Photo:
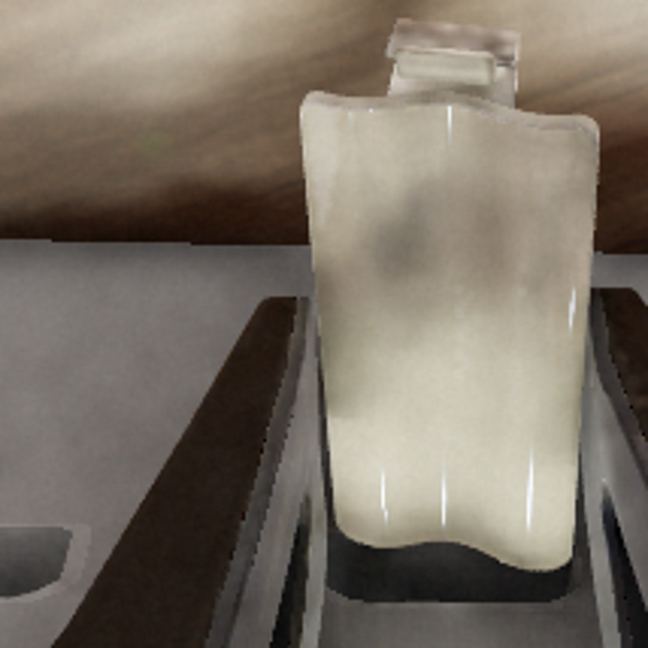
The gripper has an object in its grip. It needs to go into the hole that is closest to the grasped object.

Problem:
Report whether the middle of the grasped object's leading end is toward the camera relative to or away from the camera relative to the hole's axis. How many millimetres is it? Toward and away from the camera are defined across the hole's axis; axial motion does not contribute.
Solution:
0 mm
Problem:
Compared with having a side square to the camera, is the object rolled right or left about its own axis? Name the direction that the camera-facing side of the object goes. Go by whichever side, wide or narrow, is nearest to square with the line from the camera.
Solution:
Left
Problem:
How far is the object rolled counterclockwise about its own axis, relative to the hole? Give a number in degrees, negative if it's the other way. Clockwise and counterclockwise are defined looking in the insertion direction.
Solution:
-10
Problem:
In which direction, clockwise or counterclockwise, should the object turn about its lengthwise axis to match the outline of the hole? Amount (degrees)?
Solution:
10 degrees counterclockwise
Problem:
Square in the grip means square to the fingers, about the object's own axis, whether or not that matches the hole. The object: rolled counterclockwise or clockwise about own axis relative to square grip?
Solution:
Clockwise
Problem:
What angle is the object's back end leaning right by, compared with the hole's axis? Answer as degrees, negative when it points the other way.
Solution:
-4
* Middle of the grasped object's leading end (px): [453, 550]
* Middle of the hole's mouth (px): [452, 566]
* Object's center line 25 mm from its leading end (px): [451, 380]
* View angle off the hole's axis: 30 degrees
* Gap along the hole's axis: 3 mm
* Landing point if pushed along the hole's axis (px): [451, 566]
